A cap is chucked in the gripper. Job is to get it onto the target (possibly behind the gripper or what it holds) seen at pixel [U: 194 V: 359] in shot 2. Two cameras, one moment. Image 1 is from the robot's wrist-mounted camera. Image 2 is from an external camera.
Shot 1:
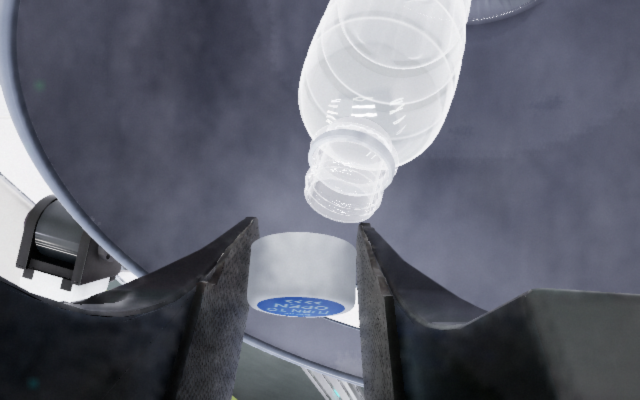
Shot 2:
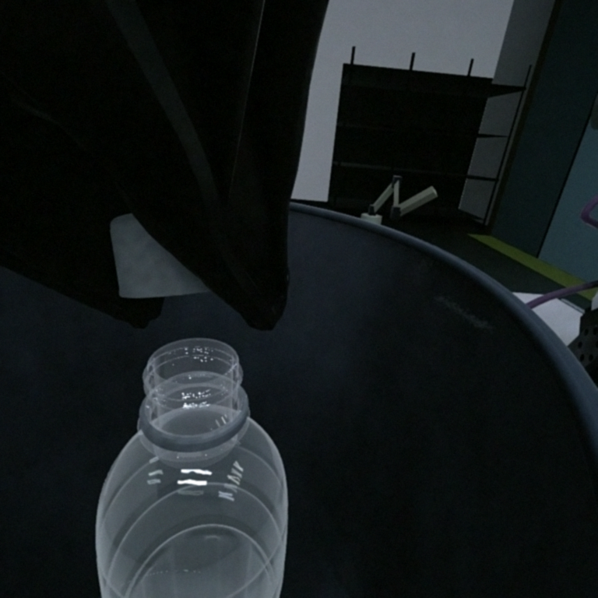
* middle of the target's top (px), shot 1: [338, 201]
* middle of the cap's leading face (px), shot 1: [303, 251]
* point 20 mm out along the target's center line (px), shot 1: [323, 251]
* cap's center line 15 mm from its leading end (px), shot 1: [301, 302]
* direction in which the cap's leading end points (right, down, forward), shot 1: [0.03, -0.90, 0.44]
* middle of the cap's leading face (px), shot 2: [192, 286]
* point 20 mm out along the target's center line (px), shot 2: [191, 294]
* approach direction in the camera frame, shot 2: [-0.08, 0.91, 0.40]
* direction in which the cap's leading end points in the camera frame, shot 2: [0.09, 0.98, 0.15]
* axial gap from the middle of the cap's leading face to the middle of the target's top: 0.0256 m
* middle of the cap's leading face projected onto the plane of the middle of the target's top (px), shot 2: [196, 376]
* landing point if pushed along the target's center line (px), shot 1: [326, 186]

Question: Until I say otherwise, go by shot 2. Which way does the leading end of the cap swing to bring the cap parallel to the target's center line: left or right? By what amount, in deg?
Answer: left, 5°

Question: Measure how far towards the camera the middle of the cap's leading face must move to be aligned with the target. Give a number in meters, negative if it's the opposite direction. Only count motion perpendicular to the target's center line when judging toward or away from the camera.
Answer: -0.0081

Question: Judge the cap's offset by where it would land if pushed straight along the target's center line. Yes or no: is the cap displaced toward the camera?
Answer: Yes

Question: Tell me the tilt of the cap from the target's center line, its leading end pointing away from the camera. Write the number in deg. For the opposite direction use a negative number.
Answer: -17

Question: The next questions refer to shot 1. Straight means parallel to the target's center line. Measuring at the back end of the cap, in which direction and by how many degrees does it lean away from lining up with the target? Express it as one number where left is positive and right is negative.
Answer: -15°

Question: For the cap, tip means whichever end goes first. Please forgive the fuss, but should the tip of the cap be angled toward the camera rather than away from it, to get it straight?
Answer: No

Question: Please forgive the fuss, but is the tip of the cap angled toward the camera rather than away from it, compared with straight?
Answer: Yes
